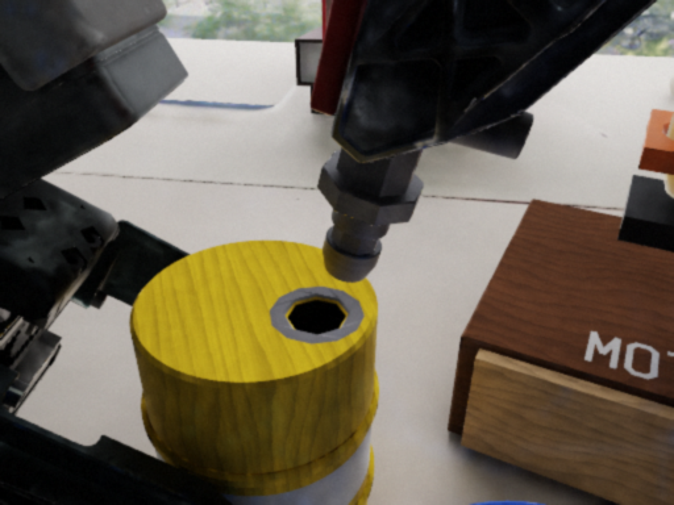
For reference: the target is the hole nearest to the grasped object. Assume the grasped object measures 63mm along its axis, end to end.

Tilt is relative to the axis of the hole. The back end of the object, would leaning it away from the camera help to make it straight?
Yes

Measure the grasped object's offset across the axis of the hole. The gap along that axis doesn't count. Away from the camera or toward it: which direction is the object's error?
Toward the camera.

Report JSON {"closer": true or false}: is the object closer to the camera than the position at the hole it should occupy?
{"closer": true}

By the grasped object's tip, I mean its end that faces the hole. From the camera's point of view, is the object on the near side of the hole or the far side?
The near side.

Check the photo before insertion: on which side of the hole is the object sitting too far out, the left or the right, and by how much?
The right, 6.5 mm

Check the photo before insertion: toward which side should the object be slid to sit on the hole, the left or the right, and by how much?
The left, 6.5 mm

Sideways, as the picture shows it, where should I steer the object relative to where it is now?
Further left

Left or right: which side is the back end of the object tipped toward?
Right

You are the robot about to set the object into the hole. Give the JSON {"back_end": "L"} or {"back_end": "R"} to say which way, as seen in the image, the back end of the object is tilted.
{"back_end": "R"}
